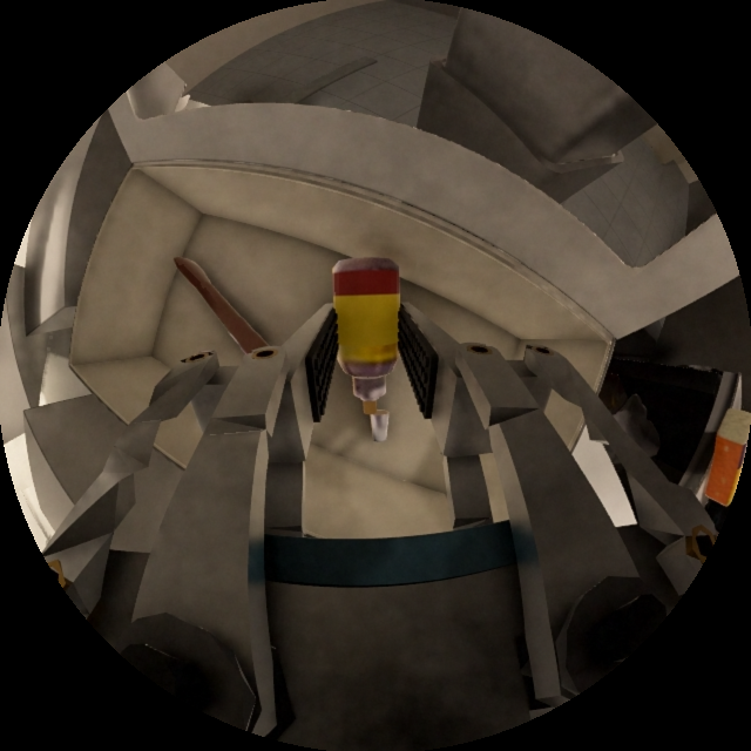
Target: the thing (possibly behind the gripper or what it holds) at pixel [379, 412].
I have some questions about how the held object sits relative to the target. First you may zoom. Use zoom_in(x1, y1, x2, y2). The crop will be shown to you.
zoom_in(300, 330, 420, 450)
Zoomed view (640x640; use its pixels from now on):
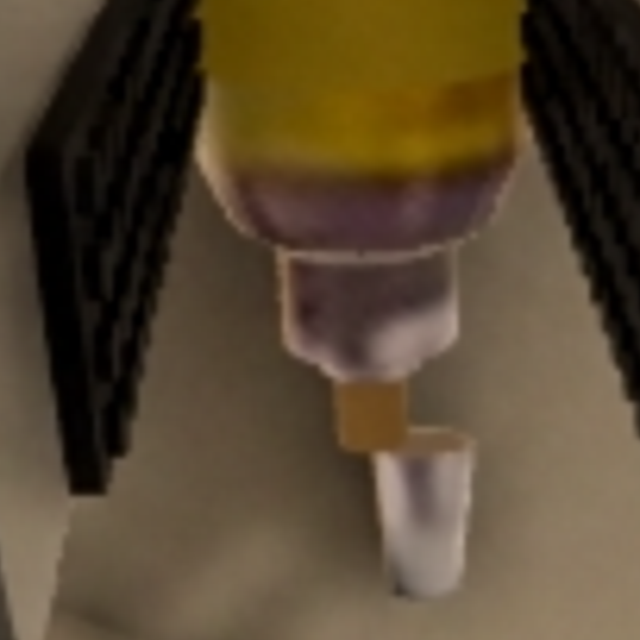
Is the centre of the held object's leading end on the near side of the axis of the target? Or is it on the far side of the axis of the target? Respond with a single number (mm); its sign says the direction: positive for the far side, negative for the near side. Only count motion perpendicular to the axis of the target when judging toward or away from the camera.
-0.2
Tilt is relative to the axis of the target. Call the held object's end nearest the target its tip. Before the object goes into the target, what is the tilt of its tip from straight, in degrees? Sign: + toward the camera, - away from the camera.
-10°
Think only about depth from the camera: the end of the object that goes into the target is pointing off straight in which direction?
Away from the camera
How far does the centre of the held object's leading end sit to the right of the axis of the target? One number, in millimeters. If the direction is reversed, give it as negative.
-5.1
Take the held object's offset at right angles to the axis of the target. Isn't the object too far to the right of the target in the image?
No
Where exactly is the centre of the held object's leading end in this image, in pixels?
(373, 437)
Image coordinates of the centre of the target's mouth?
(422, 443)
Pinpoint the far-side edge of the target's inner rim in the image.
(421, 431)
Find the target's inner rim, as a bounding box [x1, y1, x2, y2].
[381, 431, 464, 455]
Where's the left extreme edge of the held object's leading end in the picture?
(337, 438)
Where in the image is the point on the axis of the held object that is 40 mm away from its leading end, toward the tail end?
(360, 59)
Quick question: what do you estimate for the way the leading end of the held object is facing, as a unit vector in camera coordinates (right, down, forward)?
[0.02, 0.94, 0.33]
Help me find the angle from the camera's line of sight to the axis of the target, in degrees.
73°
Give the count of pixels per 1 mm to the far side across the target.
2.8
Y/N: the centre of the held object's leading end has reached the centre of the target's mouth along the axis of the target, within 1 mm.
Yes
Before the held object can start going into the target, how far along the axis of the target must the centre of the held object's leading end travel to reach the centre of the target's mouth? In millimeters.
0.8 mm
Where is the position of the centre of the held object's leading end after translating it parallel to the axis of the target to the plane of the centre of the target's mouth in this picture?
(373, 444)
